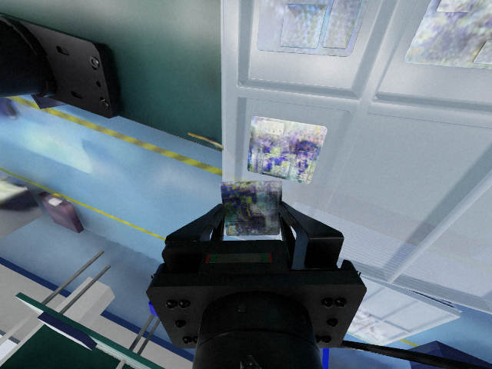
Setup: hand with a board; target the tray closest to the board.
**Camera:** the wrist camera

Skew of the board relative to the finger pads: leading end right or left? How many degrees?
Unclear from this view: somewhere between 79 deg left and 11 deg right. I'd look again from closer, or from another side.
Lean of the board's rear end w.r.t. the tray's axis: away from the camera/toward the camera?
Toward
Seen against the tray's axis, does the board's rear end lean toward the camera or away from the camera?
Toward
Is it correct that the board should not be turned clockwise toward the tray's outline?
No
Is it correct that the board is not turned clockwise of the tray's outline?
Yes
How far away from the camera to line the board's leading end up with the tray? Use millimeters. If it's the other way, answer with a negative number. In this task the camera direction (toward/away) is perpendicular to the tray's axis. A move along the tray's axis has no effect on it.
-16.7
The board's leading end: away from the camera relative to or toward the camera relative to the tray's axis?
Away
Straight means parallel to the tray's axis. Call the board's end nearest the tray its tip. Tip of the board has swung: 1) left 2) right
1
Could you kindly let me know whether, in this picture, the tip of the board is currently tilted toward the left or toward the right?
The tip is tilted toward the left.
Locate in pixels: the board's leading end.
(252,210)
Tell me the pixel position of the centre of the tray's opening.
(274,193)
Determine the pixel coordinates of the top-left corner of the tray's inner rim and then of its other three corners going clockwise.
(236,96), (355,110), (298,256), (232,236)
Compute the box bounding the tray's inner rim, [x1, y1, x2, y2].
[232, 96, 355, 256]
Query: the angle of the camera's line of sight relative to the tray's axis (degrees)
36 deg
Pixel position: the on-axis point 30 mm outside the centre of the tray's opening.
(268,212)
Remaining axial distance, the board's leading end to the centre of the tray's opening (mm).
17.7 mm
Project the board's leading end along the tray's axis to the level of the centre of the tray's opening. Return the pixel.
(256,199)
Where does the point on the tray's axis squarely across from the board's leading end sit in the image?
(271,203)
